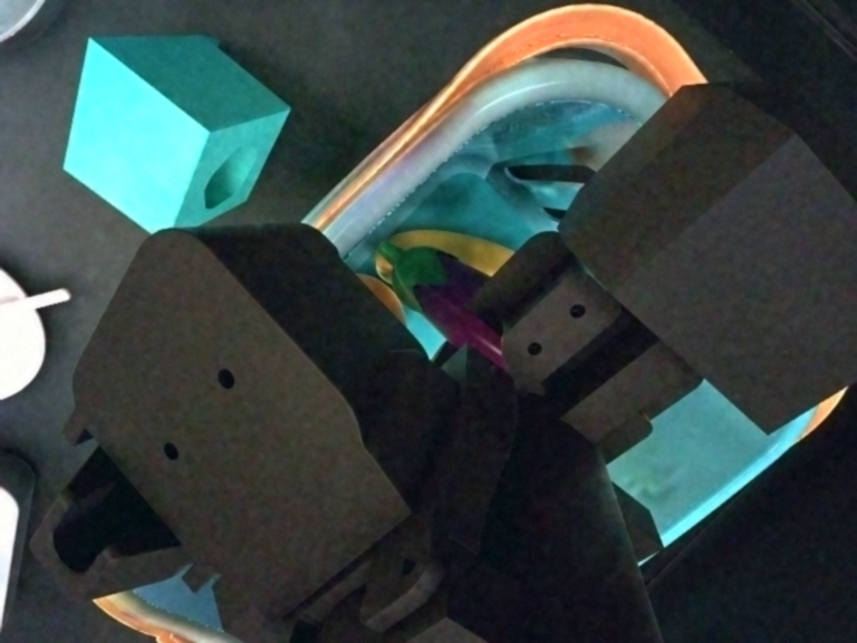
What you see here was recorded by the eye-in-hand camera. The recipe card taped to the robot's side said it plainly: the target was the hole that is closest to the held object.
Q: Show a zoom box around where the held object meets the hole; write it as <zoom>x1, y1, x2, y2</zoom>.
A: <zoom>170, 50, 520, 400</zoom>
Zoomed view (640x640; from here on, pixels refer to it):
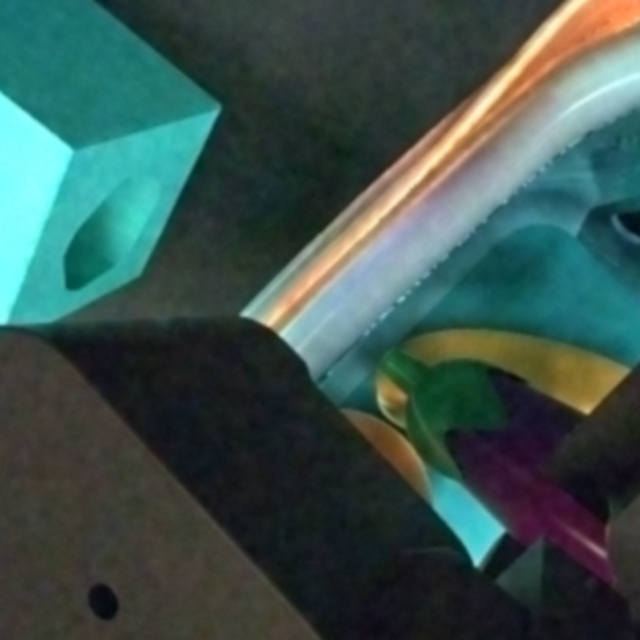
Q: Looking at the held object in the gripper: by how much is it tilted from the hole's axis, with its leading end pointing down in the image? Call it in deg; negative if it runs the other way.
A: 3
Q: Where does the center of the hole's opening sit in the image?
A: (111, 232)
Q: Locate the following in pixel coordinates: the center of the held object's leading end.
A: (385, 358)
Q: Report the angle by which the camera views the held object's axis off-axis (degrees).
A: 87 degrees
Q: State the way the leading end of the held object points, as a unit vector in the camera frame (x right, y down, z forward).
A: [-0.81, -0.57, -0.12]
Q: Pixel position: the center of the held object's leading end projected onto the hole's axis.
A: (343, 412)
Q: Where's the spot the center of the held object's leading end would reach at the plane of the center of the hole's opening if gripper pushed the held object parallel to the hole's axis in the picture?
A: (157, 175)
